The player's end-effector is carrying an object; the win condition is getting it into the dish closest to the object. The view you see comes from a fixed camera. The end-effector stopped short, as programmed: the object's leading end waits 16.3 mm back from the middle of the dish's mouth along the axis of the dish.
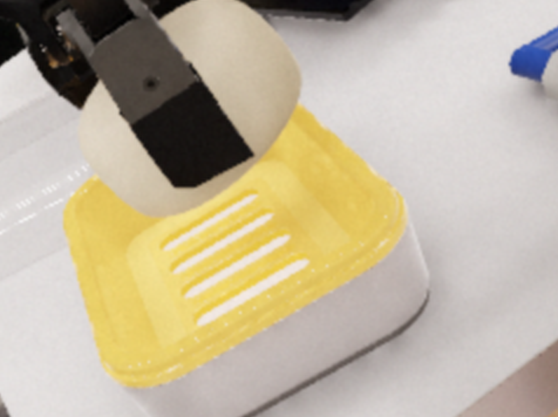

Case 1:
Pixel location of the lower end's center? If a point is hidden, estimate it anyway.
(217, 139)
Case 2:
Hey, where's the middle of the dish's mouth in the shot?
(199, 202)
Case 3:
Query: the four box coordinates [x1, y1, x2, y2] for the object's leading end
[139, 61, 305, 220]
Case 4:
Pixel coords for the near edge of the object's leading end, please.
(244, 179)
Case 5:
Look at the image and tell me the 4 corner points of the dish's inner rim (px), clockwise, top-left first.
(67, 195), (255, 80), (395, 213), (122, 371)
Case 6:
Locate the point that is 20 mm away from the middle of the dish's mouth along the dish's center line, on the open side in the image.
(170, 153)
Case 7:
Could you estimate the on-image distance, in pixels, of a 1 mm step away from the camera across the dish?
1.5
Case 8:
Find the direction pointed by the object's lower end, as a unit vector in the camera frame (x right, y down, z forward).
[0.69, 0.62, 0.37]
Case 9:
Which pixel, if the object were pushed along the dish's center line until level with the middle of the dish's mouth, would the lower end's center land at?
(241, 180)
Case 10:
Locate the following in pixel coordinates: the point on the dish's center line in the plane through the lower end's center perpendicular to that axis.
(175, 163)
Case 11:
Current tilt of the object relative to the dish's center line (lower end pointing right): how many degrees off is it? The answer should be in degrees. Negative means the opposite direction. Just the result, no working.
13
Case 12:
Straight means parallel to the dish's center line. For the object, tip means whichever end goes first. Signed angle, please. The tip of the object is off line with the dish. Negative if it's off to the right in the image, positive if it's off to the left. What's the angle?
-13°
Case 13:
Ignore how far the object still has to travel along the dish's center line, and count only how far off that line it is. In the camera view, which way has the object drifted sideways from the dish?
To the right
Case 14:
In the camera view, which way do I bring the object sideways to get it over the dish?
To the left
